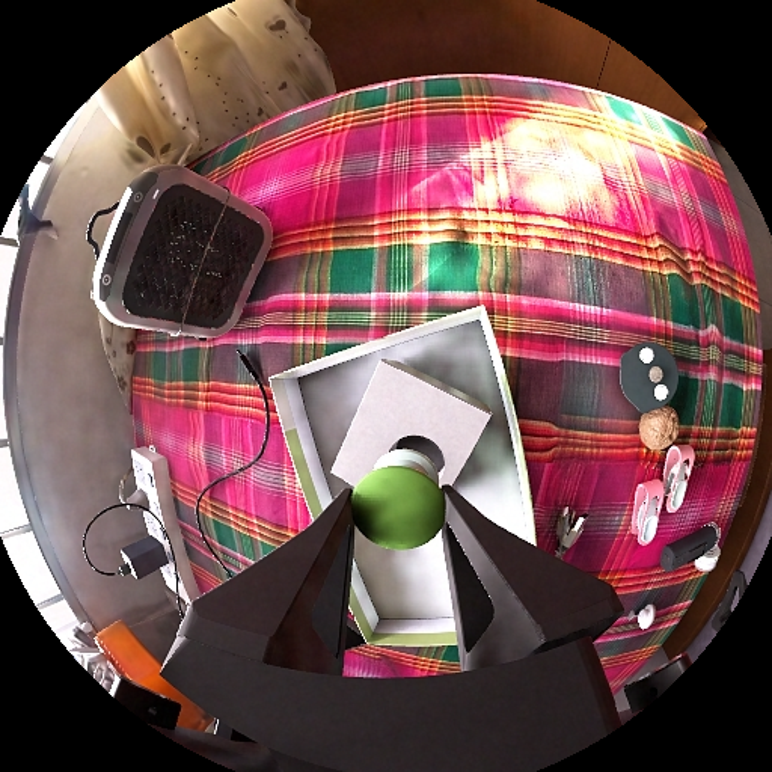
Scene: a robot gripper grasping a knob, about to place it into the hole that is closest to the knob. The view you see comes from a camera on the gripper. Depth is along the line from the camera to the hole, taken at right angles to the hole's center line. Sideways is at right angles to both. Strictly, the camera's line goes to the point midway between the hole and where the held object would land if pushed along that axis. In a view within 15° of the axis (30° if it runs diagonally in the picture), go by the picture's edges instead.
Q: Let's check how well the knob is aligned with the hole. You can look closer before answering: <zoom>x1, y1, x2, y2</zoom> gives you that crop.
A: <zoom>310, 390, 470, 550</zoom>
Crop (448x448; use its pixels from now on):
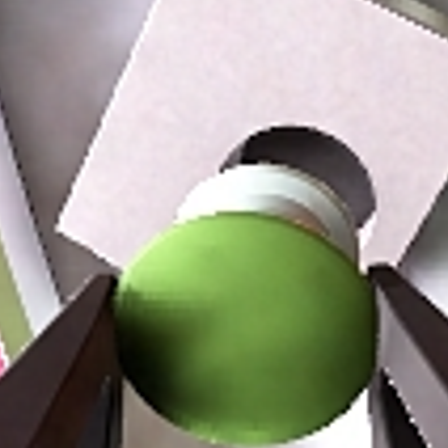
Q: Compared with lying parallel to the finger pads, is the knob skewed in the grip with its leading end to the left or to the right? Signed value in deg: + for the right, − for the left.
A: 8
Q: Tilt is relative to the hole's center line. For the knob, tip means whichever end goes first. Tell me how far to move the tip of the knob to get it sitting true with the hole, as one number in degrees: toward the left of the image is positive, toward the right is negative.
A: -7°
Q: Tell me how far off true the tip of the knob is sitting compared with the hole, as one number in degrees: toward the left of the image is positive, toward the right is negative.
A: 7°
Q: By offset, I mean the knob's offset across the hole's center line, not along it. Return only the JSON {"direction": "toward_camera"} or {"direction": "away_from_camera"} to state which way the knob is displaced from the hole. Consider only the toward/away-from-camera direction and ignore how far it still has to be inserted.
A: {"direction": "toward_camera"}
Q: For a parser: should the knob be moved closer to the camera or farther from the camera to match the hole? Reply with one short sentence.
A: It should be moved farther from the camera.
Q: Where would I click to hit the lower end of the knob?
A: (264, 252)
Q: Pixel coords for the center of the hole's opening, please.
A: (293, 204)
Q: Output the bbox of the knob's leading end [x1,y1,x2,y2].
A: [172, 162, 360, 334]
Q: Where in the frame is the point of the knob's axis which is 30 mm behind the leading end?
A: (243, 339)
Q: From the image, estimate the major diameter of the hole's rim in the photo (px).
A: 163 px
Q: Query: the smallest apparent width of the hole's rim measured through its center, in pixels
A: 152 px
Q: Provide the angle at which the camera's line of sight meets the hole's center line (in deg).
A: 21°
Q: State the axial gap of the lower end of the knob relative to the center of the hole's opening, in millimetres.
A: 31.5 mm
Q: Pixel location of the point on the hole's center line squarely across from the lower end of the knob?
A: (257, 262)
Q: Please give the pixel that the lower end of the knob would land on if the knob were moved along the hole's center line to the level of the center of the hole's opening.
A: (299, 195)
